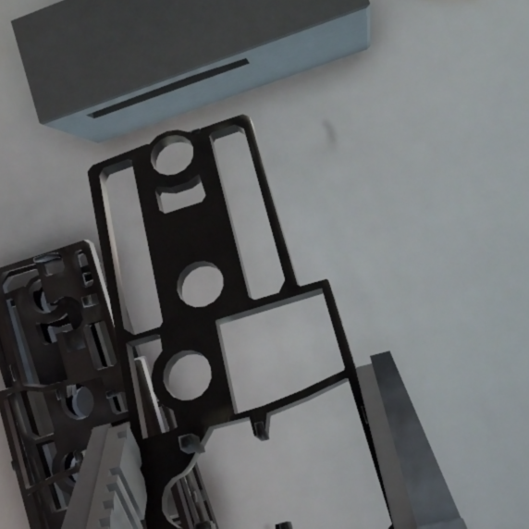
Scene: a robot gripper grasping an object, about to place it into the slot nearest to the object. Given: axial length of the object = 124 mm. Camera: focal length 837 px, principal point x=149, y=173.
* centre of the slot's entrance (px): x=166, y=88
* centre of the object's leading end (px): x=165, y=136
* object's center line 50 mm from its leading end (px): x=213, y=347
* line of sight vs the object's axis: 58.1°
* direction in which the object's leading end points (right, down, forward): [-0.18, -0.85, 0.49]
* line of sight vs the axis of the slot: 76.6°
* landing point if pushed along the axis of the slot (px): x=147, y=76

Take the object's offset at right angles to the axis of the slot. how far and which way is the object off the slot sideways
3.4 mm left

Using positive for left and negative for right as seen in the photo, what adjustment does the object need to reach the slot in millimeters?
-3.4 mm

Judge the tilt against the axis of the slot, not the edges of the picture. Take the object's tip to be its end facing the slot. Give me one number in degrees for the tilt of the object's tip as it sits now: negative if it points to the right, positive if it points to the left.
-3.4°

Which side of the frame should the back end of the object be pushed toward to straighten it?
Right

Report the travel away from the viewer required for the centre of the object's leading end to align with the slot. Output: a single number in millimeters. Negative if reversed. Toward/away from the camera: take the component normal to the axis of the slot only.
17.3

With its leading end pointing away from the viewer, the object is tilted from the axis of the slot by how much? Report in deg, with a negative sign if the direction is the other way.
21.6

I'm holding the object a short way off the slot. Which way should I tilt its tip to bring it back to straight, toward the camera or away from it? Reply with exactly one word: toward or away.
toward
